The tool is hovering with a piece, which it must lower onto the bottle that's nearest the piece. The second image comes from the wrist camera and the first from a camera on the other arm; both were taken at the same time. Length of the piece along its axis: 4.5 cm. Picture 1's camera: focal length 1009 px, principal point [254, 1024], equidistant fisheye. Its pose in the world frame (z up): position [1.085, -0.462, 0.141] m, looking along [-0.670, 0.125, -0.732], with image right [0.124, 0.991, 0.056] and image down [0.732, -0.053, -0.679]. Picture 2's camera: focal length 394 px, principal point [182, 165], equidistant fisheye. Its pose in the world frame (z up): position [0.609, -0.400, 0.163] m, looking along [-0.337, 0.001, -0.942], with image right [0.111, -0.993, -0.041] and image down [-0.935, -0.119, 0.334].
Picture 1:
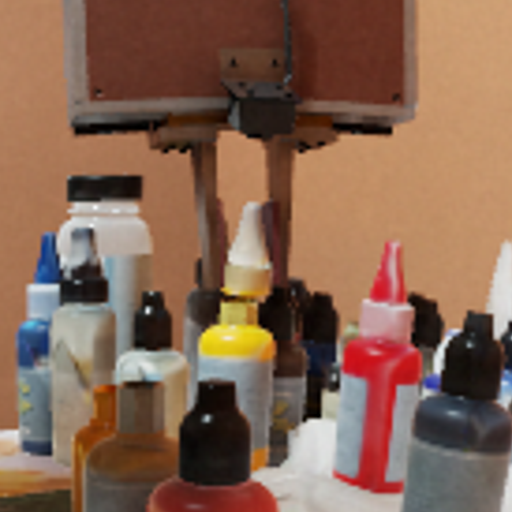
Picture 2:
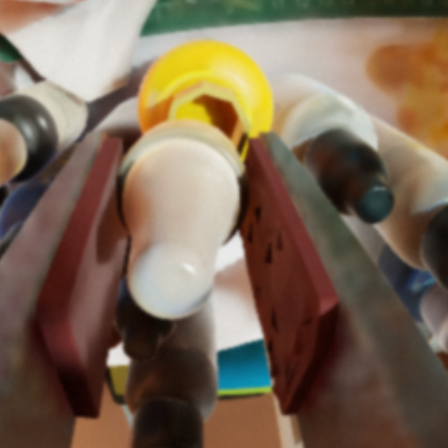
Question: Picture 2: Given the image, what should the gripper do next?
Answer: Tilt the piece's tail end 9.3 deg away from the camera, pivoting on its leading end. Move the piece 4 mm right and 8 mm towards the camera. Then push it straight on.
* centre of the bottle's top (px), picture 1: [239, 302]
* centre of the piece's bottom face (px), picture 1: [245, 291]
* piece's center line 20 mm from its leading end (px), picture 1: [248, 252]
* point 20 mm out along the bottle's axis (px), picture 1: [241, 262]
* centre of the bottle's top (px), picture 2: [207, 130]
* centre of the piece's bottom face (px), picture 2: [184, 176]
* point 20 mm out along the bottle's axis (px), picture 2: [209, 162]
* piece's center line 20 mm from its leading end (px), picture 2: [180, 204]
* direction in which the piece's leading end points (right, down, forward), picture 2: [0.03, -0.18, 0.98]
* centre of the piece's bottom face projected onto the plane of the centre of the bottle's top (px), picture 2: [185, 168]
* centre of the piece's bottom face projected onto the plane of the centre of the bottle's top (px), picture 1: [244, 300]
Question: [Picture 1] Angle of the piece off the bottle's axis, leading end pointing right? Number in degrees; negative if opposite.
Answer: -1.7
